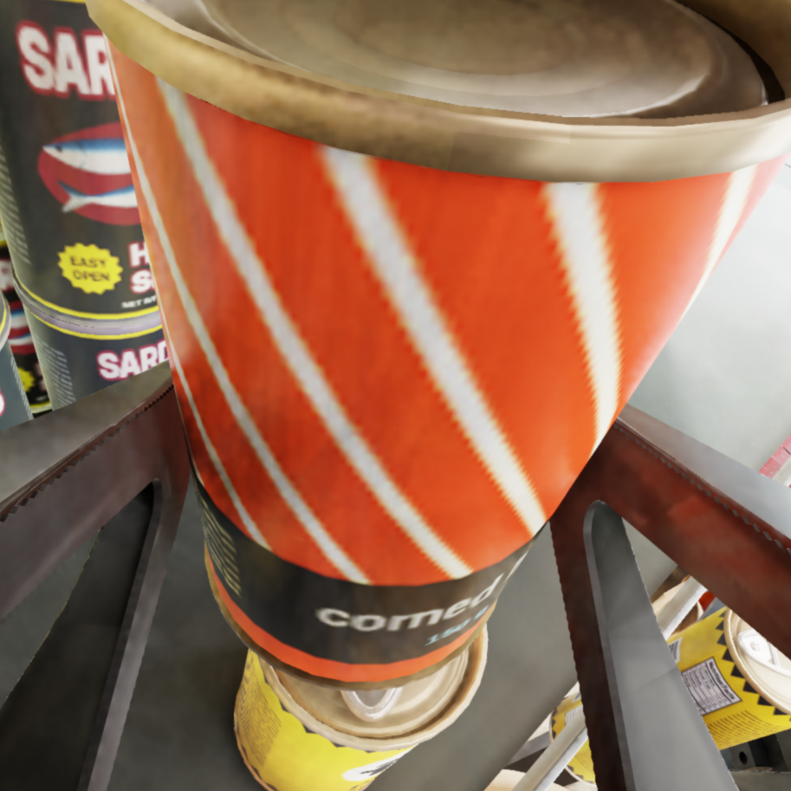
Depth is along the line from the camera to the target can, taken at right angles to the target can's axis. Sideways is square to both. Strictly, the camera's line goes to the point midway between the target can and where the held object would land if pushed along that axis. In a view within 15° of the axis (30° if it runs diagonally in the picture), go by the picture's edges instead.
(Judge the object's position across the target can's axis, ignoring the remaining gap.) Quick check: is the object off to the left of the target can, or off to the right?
It's off to the left.
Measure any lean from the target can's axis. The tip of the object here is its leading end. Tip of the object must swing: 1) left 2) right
1
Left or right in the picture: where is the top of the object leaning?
Left
